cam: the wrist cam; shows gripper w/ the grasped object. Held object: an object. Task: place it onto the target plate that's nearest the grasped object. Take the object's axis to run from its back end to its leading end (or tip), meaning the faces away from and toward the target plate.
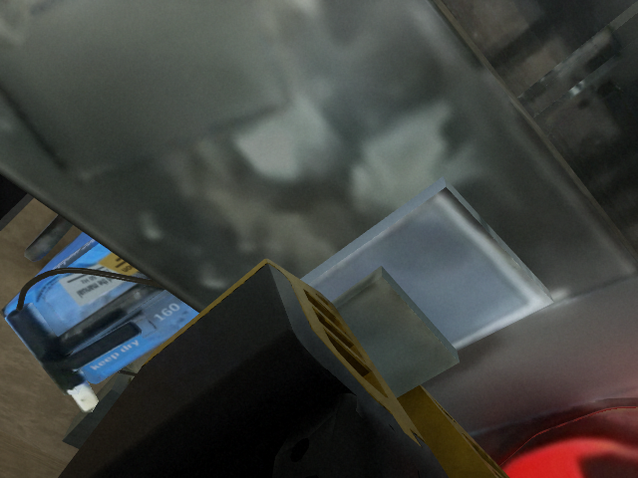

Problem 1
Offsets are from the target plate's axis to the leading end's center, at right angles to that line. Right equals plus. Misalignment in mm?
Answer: -0.7 mm
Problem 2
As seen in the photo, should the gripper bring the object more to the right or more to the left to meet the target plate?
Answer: It should bring it more to the right.
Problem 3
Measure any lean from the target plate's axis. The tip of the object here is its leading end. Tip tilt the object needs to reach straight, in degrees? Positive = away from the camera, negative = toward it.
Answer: -8.1°
